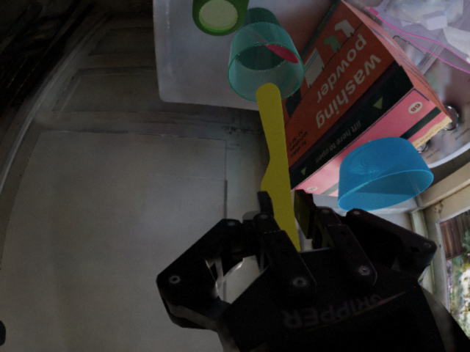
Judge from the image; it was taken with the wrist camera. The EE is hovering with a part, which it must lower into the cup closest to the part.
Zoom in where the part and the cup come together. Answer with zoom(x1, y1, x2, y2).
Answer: zoom(190, 10, 330, 150)
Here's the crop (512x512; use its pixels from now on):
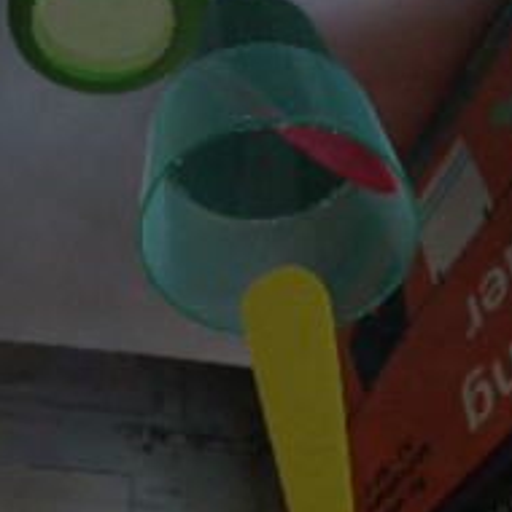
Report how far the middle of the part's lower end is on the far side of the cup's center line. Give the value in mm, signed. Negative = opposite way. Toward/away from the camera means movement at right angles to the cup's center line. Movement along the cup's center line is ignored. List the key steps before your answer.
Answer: Leading end at (284, 267), cup at (279, 239)
Gap along the axis ≈ 14.3 mm
Pushed straight in, it lands at (280, 239)
Its miss has a component of 0.2 px closer to the camera
Scale that way ≈ 2.52 px/mm
Offset = 0.2 / 2.52 = 0.1 mm
So: -0.1
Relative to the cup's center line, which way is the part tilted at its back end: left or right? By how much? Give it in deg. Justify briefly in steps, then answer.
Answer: Leading end at (284, 267)
50 mm back along its center line: (304, 398)
If it were straight, that would be at (303, 390)
The difference has a component of 0.1 px right
At about 3.89 px/mm, that's 0.1 / 3.89 = 0.0 mm
Its back end leans asin(0.0 / 50) = 0° that way
So: 0°
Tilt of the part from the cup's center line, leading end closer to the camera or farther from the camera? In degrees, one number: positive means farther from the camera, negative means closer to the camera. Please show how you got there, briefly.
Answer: Leading end at (284, 267)
50 mm back along its center line: (304, 398)
If it were straight, that would be at (303, 390)
The difference has a component of 7.8 px farther from the camera
At about 2.56 px/mm, that's 7.8 / 2.56 = 3.0 mm
Its back end leans asin(3.0 / 50) = 3° that way, so its leading end points closer to the camera
So: -3
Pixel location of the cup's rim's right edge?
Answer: (414, 224)
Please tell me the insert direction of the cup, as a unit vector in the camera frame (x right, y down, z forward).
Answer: [0.00, -0.89, 0.46]
